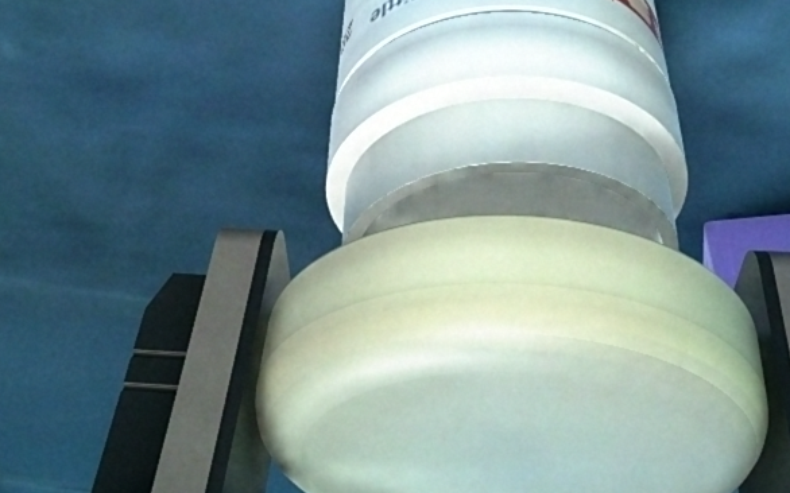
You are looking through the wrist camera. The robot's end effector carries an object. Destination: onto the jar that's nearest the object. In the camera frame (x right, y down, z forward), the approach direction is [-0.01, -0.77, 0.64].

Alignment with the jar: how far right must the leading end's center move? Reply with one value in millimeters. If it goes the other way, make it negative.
0

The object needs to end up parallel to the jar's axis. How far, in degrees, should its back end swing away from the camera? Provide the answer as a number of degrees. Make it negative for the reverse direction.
1

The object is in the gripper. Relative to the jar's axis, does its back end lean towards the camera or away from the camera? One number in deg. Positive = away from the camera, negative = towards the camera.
-1

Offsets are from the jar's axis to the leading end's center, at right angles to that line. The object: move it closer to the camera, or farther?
Farther

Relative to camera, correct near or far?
Far
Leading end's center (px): [509, 353]
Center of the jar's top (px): [509, 265]
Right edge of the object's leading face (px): [754, 357]
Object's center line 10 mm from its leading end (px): [508, 435]
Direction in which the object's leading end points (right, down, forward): [0.05, -0.76, 0.64]
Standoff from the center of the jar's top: 18 mm
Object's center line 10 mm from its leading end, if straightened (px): [513, 435]
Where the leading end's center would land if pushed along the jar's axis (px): [504, 224]
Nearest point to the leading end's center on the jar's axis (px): [514, 391]
